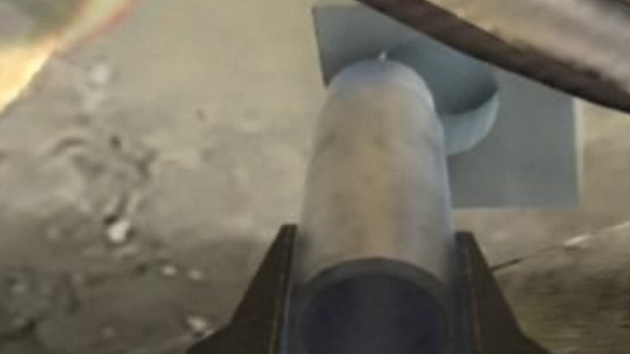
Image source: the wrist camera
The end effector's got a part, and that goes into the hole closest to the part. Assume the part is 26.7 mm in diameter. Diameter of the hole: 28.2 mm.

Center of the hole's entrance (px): (432, 97)
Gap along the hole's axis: 3.7 mm
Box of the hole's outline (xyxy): [367, 34, 498, 156]

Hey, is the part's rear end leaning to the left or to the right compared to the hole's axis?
Right

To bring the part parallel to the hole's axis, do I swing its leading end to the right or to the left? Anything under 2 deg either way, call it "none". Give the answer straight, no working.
Right
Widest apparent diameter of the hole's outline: 132 px
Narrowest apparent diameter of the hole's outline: 119 px
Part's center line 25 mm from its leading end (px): (376, 165)

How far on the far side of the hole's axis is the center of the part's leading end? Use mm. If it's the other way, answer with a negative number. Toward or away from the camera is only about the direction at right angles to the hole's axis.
+6.0

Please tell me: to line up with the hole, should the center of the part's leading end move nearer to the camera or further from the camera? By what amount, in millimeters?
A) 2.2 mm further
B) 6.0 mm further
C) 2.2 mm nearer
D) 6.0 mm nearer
D
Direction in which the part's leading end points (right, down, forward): [0.00, -0.45, 0.90]
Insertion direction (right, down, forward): [0.18, -0.43, 0.88]
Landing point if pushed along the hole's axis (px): (380, 103)
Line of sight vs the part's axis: 25 deg
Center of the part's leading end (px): (377, 110)
